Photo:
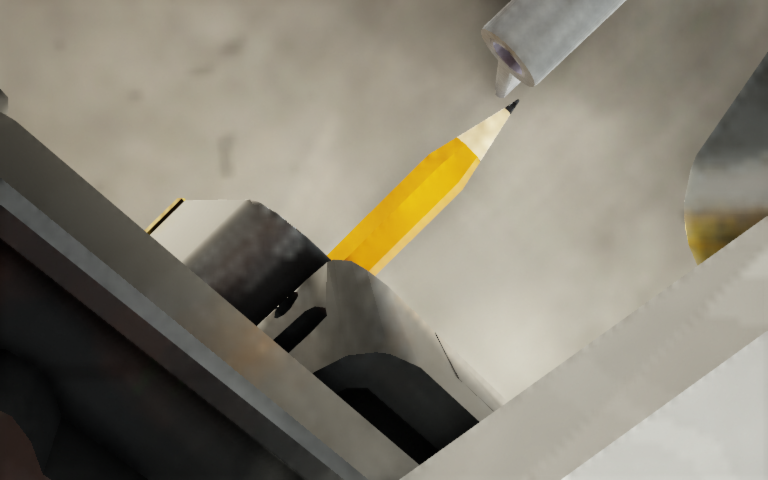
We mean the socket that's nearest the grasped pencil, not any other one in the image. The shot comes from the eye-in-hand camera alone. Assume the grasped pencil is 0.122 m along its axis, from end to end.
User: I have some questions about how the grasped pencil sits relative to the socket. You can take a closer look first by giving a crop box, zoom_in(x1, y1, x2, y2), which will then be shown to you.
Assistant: zoom_in(360, 10, 640, 290)
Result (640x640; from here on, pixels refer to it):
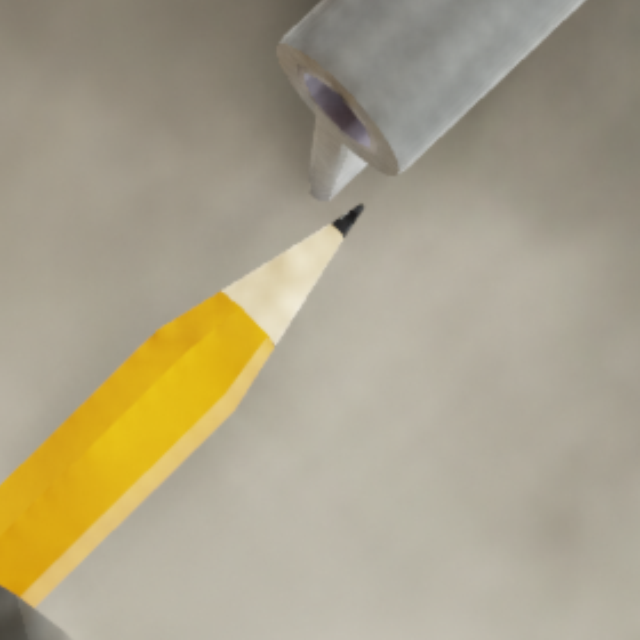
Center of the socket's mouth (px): (337, 110)
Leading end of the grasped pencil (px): (362, 205)
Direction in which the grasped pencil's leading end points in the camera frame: [0.71, -0.70, -0.04]
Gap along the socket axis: 4.8 mm
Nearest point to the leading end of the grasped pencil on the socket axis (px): (288, 156)
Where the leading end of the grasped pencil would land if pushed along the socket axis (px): (413, 157)
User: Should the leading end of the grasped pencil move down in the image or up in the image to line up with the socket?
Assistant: Up
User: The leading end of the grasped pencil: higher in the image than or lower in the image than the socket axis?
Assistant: Lower
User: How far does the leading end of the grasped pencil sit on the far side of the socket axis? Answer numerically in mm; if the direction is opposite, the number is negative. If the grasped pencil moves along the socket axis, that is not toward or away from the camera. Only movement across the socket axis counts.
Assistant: -7.3
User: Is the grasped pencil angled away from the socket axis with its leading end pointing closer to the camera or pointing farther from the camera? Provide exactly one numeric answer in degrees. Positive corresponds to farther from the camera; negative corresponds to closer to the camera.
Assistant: -1
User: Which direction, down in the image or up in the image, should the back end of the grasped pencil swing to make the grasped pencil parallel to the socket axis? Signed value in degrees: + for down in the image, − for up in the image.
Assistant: -1
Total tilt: 2°
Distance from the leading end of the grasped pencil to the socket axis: 9.5 mm
